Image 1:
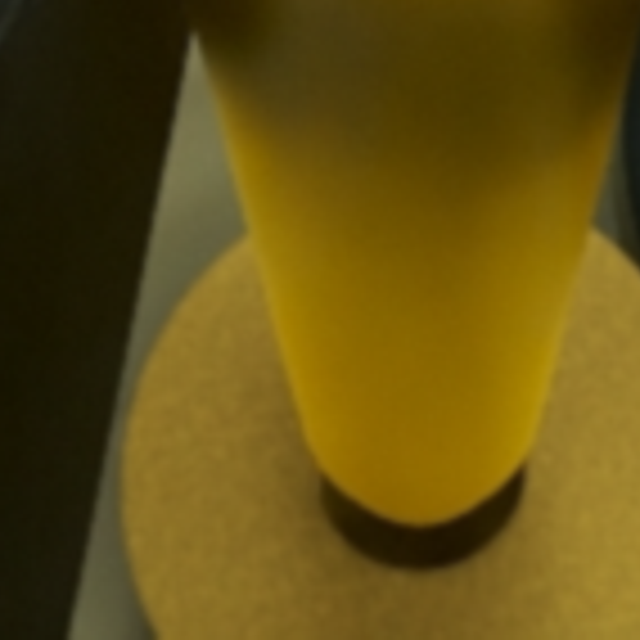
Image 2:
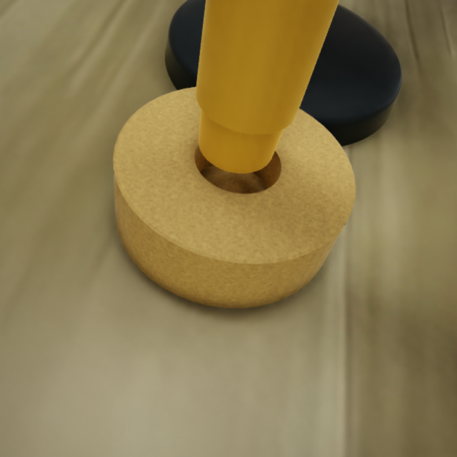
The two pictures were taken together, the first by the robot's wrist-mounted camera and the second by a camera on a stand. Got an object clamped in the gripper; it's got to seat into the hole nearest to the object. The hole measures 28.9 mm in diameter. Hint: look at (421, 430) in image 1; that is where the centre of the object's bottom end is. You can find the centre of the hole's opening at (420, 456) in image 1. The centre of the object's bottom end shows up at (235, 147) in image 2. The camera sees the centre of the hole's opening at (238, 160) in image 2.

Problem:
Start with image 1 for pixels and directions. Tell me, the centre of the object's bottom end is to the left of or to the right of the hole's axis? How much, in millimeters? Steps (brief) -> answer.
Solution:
Lower end at (421, 430), hole at (420, 456)
Gap along the axis ≈ 4.0 mm
Pushed straight in, it lands at (421, 437)
Its miss has a component of 0.5 px right
Scale that way ≈ 7.45 px/mm
Offset = 0.5 / 7.45 = 0.1 mm
=> Right, 0.1 mm

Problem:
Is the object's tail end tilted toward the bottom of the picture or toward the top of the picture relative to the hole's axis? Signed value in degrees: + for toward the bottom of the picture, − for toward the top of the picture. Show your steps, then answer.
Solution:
Lower end at (421, 430)
50 mm back along its center line: (421, 318)
If it were straight, that would be at (418, 317)
The difference has a component of 0.4 px toward the bottom of the picture
At about 8.89 px/mm, that's 0.4 / 8.89 = 0.0 mm
Its tail end leans asin(0.0 / 50) = 0° that way
=> 0

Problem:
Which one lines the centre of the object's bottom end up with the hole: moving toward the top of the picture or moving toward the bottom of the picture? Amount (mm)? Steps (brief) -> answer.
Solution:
Lower end at (421, 430), hole at (420, 456)
Gap along the axis ≈ 4.0 mm
Pushed straight in, it lands at (421, 437)
Its miss has a component of 18.1 px toward the top of the picture
Scale that way ≈ 7.68 px/mm
Offset = 18.1 / 7.68 = 2.4 mm
=> Down, 2.4 mm
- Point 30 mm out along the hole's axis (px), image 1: (418, 396)
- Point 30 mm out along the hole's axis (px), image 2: (257, 83)
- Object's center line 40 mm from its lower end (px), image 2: (263, 33)
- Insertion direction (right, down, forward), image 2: [-0.16, 0.60, 0.78]
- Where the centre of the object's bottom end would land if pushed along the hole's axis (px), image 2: (233, 156)
